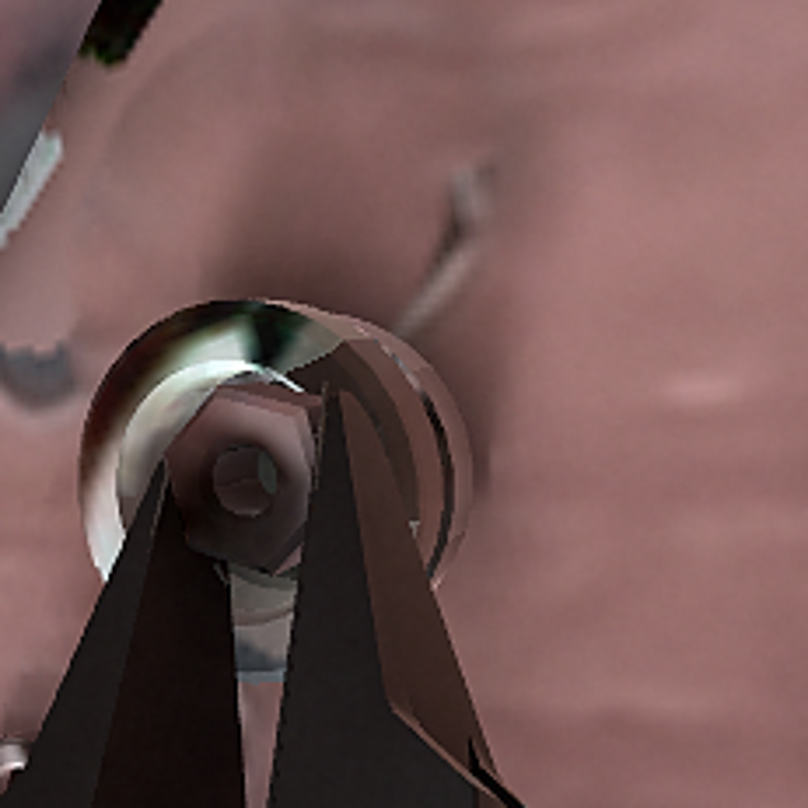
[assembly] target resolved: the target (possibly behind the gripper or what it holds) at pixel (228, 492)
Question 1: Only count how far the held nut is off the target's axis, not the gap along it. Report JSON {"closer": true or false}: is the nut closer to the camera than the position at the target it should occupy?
{"closer": true}
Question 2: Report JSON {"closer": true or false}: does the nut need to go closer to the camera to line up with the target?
{"closer": false}
